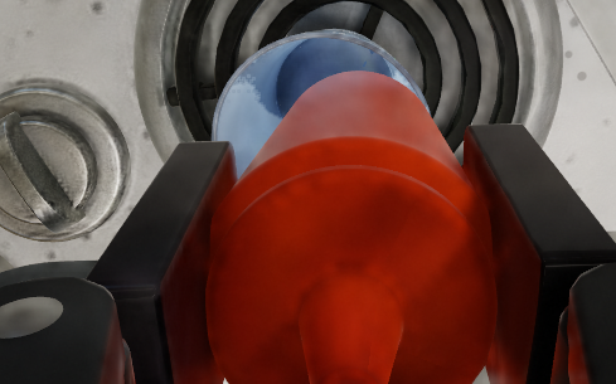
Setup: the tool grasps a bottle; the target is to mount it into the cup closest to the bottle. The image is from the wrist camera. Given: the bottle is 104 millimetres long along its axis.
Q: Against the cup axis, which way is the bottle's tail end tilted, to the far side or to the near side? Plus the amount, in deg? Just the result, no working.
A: 5 degrees to the near side
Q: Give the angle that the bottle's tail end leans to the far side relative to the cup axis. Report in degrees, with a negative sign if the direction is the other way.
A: -5
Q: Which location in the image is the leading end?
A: [358, 147]
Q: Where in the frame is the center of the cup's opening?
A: [323, 143]
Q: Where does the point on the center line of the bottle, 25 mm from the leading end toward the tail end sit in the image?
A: [357, 173]
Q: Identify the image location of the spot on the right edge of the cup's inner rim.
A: [428, 160]
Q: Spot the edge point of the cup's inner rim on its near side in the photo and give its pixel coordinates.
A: [339, 38]
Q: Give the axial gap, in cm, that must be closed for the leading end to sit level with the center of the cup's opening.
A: 0.18 cm
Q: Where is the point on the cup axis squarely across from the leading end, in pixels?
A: [323, 146]
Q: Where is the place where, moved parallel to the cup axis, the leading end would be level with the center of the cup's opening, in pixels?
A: [359, 145]
